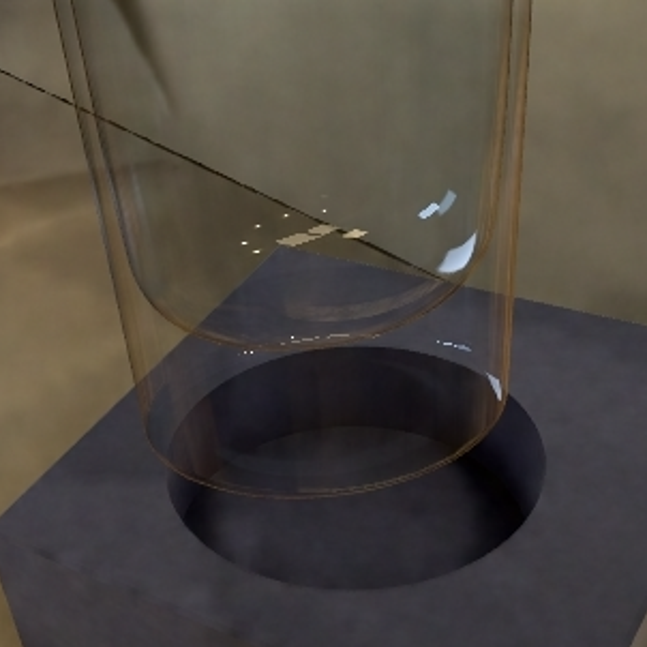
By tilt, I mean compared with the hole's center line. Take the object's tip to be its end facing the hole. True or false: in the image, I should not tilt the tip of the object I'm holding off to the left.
False
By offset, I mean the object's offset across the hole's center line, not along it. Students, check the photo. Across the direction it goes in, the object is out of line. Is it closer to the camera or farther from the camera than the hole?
Farther
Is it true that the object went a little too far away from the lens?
Yes
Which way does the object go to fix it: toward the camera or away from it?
Toward the camera, 4 mm.
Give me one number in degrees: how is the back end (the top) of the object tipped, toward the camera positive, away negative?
-10.5°
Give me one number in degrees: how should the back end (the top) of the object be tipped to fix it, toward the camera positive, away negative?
+10.5°
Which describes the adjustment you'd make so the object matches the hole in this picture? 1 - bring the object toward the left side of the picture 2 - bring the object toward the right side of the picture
2
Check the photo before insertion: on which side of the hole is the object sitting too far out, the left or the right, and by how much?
The left, 4 mm
